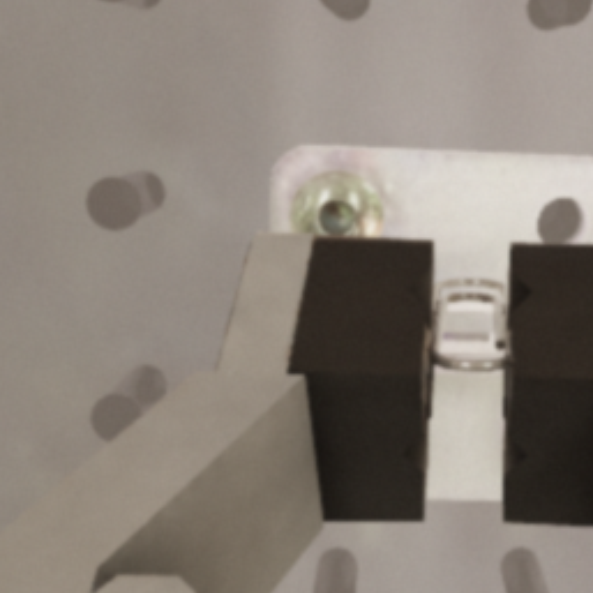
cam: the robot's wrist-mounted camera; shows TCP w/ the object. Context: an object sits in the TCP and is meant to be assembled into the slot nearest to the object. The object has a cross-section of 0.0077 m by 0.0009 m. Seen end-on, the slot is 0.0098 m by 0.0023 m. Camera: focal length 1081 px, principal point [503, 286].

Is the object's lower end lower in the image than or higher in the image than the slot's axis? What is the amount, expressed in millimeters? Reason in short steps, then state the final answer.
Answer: Leading end at [471, 281], slot at [450, 343]
Gap along the axis ≈ 3.2 mm
Pushed straight in, it lands at [469, 276]
Its miss has a component of 65.9 px up in the image
Scale that way ≈ 9.19 px/mm
Offset = 65.9 / 9.19 = 7.2 mm
Answer: Higher, 7.2 mm
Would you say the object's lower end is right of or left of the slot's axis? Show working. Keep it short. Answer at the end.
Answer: Leading end at [471, 281], slot at [450, 343]
Gap along the axis ≈ 3.2 mm
Pushed straight in, it lands at [469, 276]
Its miss has a component of 19.4 px right
Scale that way ≈ 9.36 px/mm
Offset = 19.4 / 9.36 = 2.1 mm
Answer: Right
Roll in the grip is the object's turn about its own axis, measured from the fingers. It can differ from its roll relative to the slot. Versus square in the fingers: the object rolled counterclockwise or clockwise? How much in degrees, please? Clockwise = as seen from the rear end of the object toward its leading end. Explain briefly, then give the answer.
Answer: Across its leading end, its midline runs from [443, 281] to [499, 282]
Square in the fingers, that would run from [443, 280] to [499, 282]
So it's rolled about 1° counterclockwise
Answer: Counterclockwise, 1 degree
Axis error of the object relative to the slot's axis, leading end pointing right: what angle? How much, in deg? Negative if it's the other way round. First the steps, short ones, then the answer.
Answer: Leading end at [471, 281]
30 mm back along its center line: [467, 351]
If it were straight, that would be at [500, 348]
The difference has a component of 33.1 px left
At about 13.08 px/mm, that's 33.1 / 13.08 = 2.5 mm
Its rear end leans asin(2.5 / 30) = 5° that way, so its leading end points right
Answer: 5
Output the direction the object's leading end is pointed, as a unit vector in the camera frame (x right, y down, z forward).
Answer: [-0.02, -0.18, 0.98]
